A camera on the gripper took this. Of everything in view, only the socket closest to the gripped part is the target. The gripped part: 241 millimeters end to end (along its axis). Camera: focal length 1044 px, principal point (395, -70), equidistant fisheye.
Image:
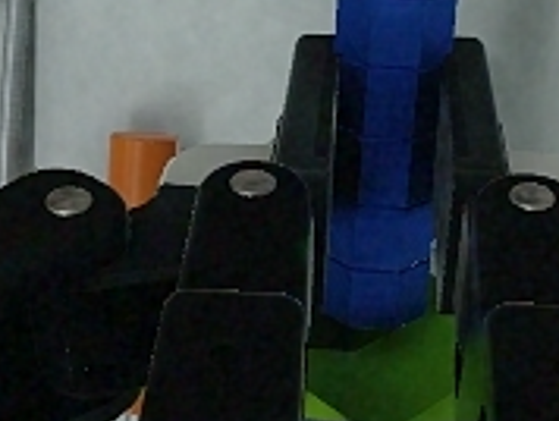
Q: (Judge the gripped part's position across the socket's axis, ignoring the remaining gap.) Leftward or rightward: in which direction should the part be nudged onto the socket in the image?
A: Leftward

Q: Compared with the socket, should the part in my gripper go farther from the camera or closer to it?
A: It should go closer to the camera.

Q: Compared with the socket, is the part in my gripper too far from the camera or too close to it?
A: It's too far from the camera.

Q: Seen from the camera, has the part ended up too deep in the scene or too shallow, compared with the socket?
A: Too deep

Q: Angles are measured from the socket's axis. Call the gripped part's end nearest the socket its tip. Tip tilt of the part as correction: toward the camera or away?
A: As correction, the tip should be tilted 4° away from the camera.

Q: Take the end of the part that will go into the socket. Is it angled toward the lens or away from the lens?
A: Toward the lens

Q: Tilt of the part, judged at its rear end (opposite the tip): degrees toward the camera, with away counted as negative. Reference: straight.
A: -4°
